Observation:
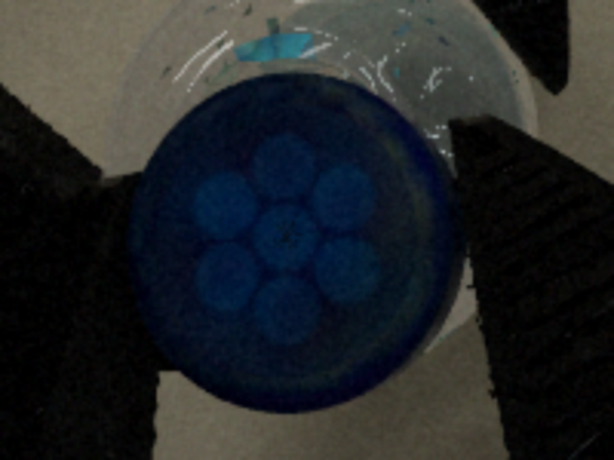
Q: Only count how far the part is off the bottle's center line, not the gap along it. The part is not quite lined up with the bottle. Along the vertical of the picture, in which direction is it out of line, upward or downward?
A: Downward
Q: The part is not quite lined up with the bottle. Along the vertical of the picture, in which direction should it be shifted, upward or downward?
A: Upward
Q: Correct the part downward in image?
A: No
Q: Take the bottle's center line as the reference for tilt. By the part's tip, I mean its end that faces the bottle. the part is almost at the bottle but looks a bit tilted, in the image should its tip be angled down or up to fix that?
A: its tip should be angled up.
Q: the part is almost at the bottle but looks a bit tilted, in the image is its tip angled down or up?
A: its tip is angled down.
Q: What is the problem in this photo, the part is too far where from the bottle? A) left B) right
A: B
